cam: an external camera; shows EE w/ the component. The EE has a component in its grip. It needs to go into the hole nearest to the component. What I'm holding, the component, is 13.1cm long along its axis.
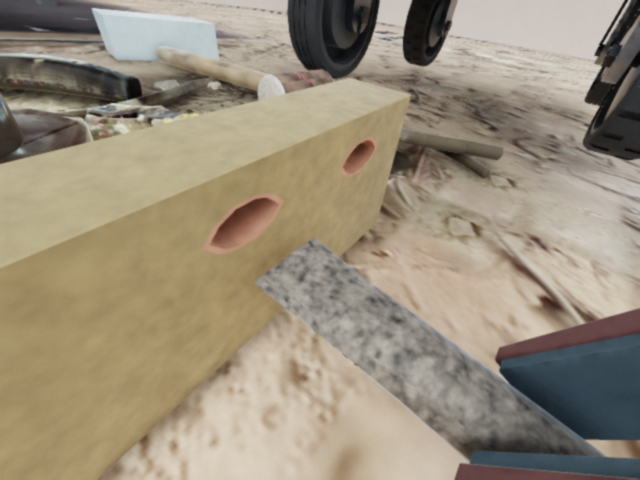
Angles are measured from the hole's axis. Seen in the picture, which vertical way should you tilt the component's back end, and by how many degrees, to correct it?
Up, 7°
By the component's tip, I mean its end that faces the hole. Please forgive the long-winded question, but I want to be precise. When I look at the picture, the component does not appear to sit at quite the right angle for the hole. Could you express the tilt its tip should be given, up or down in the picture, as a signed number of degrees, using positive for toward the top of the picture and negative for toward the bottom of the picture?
-7°
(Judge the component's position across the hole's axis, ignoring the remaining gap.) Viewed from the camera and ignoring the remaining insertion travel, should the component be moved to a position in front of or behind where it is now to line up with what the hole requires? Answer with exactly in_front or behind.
in_front
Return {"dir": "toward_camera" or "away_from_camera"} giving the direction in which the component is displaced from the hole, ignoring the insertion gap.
{"dir": "away_from_camera"}
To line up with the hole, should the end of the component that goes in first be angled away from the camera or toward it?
away
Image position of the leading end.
x=287, y=258
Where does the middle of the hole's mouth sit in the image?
x=247, y=222
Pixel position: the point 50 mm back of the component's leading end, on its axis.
x=453, y=392
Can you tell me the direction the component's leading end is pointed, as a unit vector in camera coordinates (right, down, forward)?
[-0.76, -0.57, 0.32]
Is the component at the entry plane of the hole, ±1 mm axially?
No
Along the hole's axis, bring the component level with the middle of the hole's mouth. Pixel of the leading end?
x=247, y=233
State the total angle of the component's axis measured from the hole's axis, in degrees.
9°
